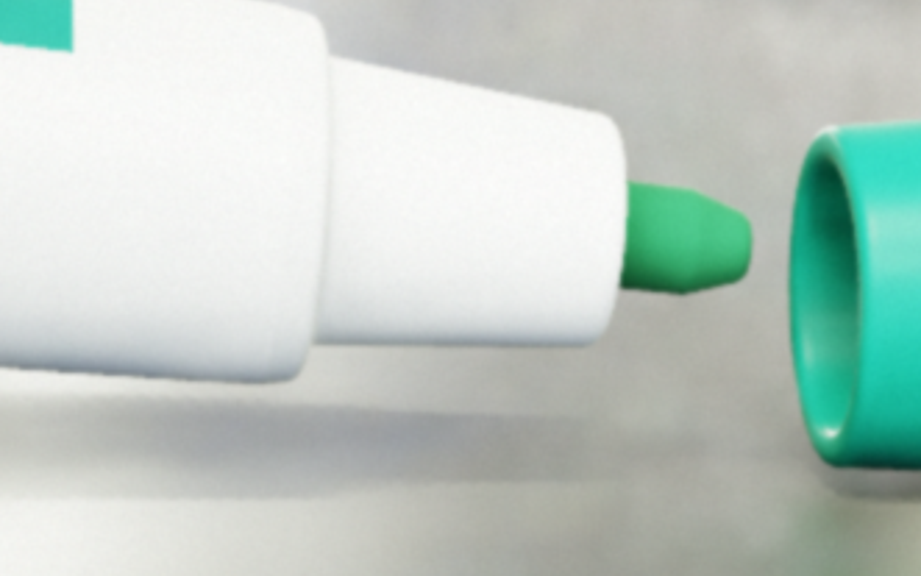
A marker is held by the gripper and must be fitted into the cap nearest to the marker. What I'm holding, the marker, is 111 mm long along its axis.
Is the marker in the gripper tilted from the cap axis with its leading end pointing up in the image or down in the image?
Down

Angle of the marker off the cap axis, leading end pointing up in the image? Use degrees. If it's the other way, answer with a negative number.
-5

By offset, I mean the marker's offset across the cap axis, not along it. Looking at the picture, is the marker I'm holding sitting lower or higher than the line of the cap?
higher

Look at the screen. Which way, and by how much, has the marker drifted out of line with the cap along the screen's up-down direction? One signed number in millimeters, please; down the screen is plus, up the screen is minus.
-2.4 mm

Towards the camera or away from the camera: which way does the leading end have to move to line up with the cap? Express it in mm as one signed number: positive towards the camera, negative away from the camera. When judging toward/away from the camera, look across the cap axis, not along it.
-0.6
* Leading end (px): (746, 248)
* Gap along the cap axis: 4.1 mm
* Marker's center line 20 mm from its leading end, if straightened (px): (322, 238)
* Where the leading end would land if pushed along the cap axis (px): (828, 249)
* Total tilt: 5°
